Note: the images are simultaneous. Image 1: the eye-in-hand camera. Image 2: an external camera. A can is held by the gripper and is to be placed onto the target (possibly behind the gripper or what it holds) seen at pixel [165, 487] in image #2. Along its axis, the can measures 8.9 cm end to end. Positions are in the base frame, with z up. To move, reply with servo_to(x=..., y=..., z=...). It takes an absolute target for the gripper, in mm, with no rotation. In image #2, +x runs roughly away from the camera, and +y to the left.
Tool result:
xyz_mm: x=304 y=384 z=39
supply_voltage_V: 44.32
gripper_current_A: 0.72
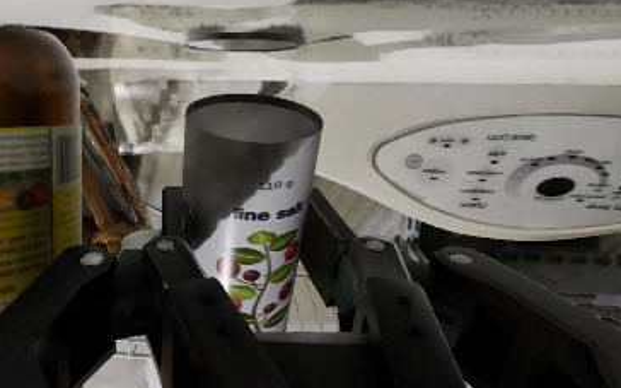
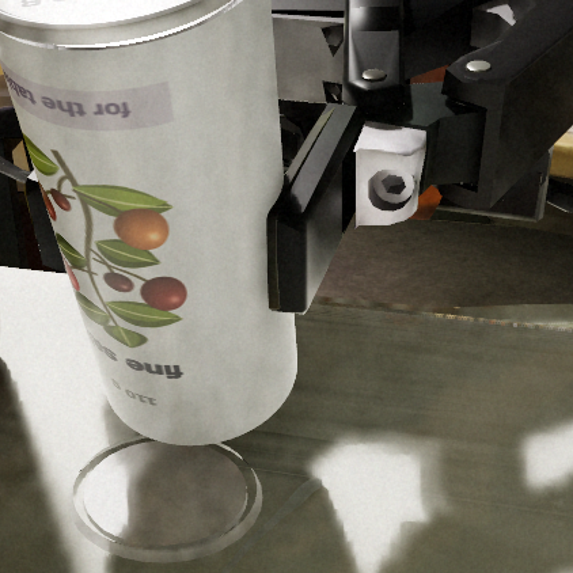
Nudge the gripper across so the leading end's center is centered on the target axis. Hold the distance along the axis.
servo_to(x=291, y=392, z=39)
